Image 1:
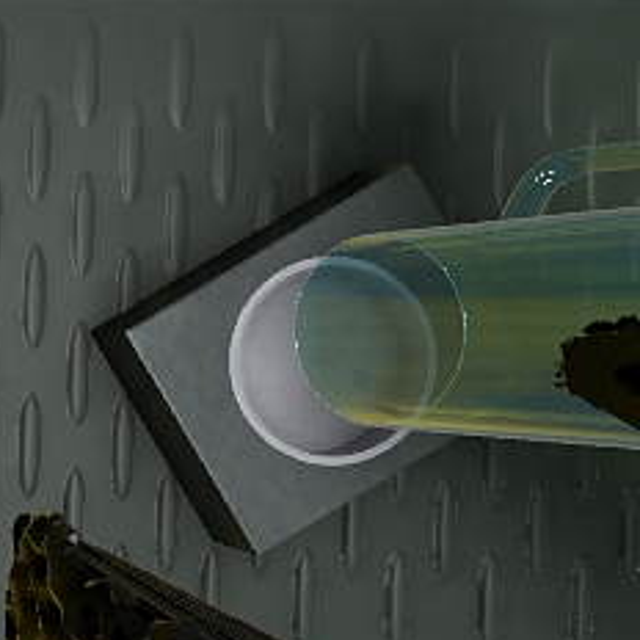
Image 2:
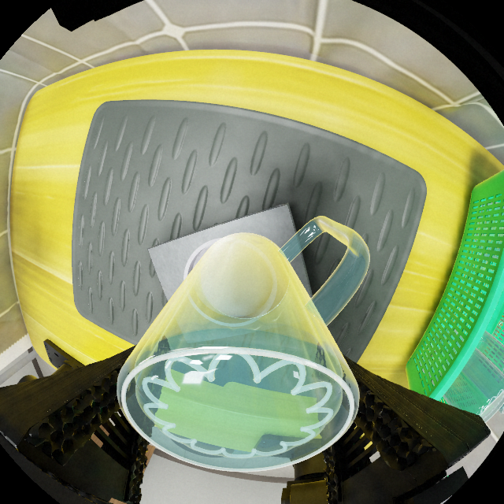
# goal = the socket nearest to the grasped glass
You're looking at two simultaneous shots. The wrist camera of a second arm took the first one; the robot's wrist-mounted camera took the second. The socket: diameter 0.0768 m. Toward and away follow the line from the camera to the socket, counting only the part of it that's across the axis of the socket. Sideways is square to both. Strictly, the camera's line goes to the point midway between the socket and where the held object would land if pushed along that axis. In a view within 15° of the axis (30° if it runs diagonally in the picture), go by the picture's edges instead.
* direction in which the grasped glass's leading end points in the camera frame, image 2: [-0.01, -0.22, 0.98]
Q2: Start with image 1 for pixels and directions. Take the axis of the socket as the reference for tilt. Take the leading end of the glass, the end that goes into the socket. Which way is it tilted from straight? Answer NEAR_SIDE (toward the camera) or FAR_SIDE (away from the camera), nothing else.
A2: NEAR_SIDE
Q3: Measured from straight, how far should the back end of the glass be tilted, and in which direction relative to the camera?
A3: 6°, toward the camera
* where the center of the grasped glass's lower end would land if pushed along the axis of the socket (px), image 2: (245, 276)
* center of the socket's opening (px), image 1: (333, 360)
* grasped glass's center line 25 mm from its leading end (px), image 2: (243, 291)
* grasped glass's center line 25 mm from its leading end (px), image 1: (446, 329)
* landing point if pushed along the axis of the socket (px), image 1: (363, 330)
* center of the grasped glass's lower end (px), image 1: (380, 330)
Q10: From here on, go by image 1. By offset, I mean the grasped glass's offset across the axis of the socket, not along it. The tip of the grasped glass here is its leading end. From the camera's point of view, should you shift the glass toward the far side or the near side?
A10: The near side
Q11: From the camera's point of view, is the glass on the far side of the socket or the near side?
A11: The far side
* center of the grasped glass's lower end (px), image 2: (244, 279)
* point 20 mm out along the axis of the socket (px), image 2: (223, 294)
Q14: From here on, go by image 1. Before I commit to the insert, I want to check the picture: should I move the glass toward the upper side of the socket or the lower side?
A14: Move it toward the lower side in the picture.
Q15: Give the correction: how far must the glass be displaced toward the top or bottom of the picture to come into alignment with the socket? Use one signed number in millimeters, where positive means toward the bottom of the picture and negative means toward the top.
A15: +12.6 mm
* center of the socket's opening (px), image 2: (228, 285)
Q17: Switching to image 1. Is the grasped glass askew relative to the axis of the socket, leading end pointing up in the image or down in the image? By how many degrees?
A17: 1 deg down
